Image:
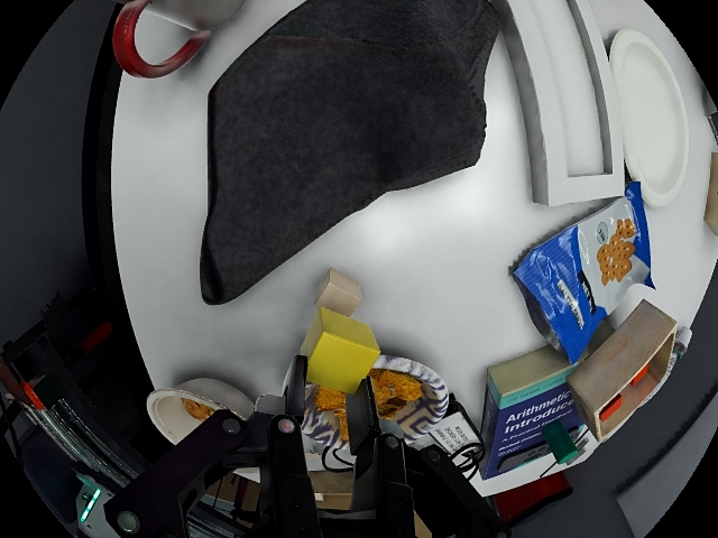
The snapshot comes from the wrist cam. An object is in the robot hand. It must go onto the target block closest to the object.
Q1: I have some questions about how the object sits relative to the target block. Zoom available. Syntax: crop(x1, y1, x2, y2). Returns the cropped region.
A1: crop(280, 270, 430, 420)
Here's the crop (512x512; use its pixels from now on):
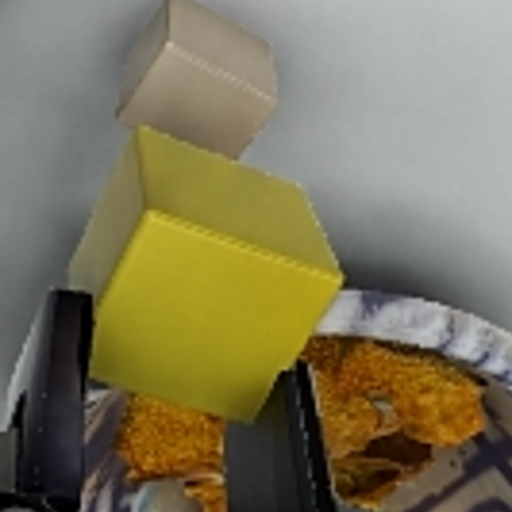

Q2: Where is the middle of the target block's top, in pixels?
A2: (196, 113)

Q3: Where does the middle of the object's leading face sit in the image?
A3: (184, 227)

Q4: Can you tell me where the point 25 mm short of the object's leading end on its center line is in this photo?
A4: (195, 314)

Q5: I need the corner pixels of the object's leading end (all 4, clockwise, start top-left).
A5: (135, 120), (304, 185), (228, 321), (67, 266)

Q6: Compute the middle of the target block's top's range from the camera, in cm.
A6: 19.0 cm

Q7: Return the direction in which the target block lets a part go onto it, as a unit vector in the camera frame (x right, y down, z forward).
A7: [-0.02, -0.38, 0.93]

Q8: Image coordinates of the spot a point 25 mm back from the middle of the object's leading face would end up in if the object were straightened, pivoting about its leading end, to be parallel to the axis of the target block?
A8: (174, 330)

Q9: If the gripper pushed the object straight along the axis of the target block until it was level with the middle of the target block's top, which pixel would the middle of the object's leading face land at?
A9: (196, 104)

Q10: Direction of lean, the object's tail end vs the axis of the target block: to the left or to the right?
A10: right

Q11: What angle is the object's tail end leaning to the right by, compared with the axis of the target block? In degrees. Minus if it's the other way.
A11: 6

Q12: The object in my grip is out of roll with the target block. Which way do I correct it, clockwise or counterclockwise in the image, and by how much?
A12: Clockwise, by 6°.

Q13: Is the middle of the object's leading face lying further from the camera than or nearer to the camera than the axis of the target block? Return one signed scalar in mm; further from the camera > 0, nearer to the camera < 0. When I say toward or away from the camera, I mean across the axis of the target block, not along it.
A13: -2

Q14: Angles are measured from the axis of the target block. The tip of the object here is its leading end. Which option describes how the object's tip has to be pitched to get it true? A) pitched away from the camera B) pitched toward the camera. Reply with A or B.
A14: B

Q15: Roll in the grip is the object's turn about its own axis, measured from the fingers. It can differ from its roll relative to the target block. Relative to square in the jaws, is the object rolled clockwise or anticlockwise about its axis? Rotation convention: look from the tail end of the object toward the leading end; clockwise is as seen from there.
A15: clockwise

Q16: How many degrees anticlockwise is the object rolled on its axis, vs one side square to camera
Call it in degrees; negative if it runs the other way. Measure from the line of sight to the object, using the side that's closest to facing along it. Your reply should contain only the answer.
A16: -30
